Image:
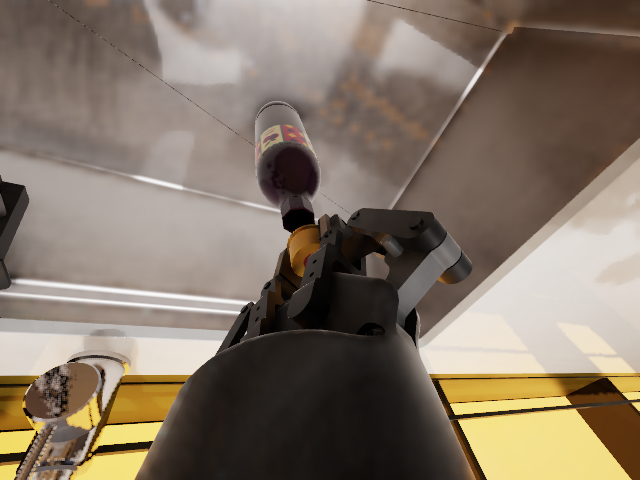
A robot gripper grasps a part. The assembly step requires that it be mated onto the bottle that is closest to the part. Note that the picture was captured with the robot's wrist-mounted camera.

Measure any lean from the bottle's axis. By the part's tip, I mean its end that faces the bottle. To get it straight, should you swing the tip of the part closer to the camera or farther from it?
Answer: closer

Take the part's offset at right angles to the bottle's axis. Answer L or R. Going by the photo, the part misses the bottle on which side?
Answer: R

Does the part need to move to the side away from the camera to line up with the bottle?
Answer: No

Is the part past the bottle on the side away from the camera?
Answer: Yes
